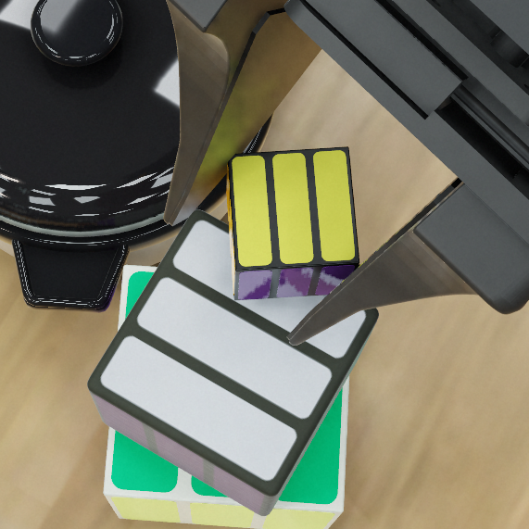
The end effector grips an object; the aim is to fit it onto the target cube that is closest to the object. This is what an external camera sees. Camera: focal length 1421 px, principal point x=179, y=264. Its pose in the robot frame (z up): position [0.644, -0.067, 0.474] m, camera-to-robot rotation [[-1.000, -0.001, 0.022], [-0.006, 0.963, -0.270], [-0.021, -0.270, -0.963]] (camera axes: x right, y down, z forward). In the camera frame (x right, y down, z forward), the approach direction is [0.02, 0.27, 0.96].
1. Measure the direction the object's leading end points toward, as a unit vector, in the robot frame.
[-0.01, -0.01, -1.00]
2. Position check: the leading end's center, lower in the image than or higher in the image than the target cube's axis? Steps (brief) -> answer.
Leading end at x=287, y=242, target cube at x=233, y=346
Gap along the axis ≈ 8.8 mm
Pushed straight on, it lands at x=285, y=252
Its miss has a component of 94.5 px toward the top of the picture
Scale that way ≈ 3.81 px/mm
Offset = 94.5 / 3.81 = 24.8 mm
Answer: higher
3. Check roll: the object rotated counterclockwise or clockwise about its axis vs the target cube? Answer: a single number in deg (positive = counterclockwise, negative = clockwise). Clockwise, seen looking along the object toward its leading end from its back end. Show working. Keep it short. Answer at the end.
Across its leading end, its midline runs from x=229, y=245 to x=344, y=238
Matched to the target cube, that would run from x=237, y=214 to x=337, y=270
So it's rolled about 34° counterclockwise
Answer: 34
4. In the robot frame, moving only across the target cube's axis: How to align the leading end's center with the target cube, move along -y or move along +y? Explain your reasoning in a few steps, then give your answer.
Move right ≈ -13.5 mm, along [-1.00, -0.01, 0.00]
Move toward the bottom of the picture ≈ 24.8 mm, along [-0.01, 1.00, 0.00]
y: -13.5 × -0.01 + 24.8 × 1.0 = 24.9 mm
Answer: +y
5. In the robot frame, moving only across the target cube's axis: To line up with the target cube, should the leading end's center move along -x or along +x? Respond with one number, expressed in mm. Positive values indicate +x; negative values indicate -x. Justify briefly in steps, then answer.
Move right ≈ -13.5 mm, along [-1.00, -0.01, 0.00]
Move toward the bottom of the picture ≈ 24.8 mm, along [-0.01, 1.00, 0.00]
x: -13.5 × -1.0 + 24.8 × -0.01 = 13.3 mm
Answer: 13.3
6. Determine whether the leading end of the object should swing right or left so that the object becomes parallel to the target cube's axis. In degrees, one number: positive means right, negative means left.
0
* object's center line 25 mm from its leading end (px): x=292, y=212
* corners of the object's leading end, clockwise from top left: x=226, y=191, x=339, y=184, x=349, y=294, x=233, y=301
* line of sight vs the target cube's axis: 12°
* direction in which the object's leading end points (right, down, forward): [0.03, 0.26, 0.96]
